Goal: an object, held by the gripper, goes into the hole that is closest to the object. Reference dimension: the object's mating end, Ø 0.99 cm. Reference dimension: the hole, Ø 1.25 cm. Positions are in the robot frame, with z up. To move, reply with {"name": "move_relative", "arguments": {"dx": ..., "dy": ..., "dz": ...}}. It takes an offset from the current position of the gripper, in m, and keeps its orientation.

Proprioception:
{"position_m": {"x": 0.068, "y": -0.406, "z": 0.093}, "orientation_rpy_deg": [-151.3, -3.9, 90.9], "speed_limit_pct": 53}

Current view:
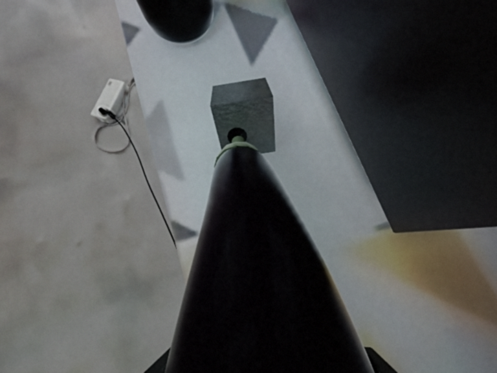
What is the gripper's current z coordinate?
0.093
